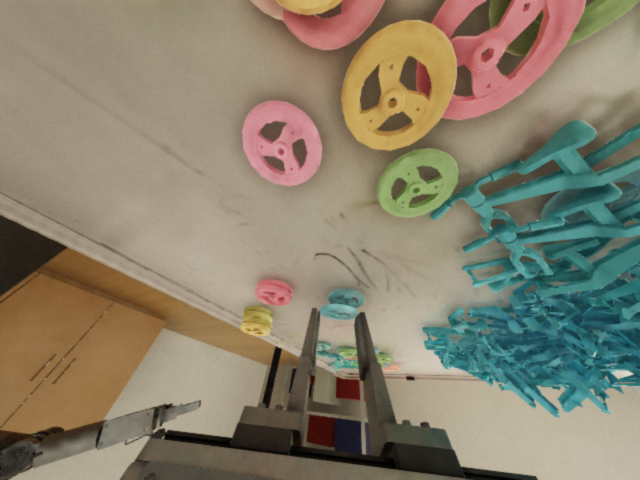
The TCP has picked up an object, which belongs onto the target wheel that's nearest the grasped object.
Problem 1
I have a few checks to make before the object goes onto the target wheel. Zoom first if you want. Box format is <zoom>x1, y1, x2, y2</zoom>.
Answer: <zoom>280, 260, 380, 360</zoom>
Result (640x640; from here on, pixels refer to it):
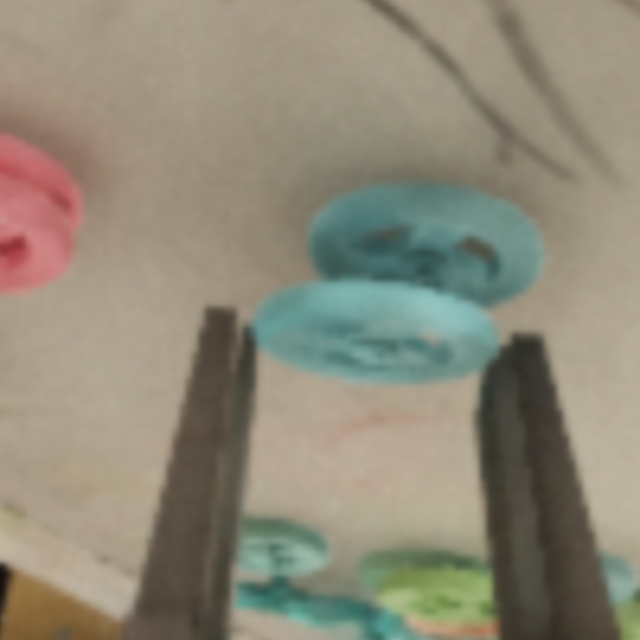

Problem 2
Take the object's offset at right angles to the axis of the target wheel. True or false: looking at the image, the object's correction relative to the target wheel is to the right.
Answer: True

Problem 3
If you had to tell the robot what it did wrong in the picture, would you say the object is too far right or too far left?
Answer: I'd say it's too far left.

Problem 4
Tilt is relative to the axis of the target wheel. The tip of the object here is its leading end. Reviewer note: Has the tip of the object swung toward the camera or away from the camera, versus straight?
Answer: The tip has swung 6.3° toward the camera.

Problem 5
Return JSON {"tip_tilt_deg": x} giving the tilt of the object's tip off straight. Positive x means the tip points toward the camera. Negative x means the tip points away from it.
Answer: {"tip_tilt_deg": 6.3}

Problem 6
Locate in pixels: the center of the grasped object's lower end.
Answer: [374, 315]

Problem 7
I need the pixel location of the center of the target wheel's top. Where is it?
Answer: [423, 270]

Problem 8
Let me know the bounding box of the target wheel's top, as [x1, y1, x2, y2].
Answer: [308, 212, 541, 319]

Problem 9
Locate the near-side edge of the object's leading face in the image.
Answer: [373, 273]

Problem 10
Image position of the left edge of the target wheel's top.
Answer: [306, 263]

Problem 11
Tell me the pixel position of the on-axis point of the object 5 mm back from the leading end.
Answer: [373, 356]

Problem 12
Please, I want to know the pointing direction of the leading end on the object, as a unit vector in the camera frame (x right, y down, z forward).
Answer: [0.09, -0.79, 0.61]

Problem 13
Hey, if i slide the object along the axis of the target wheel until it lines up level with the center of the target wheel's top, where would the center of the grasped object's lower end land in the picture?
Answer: [376, 267]
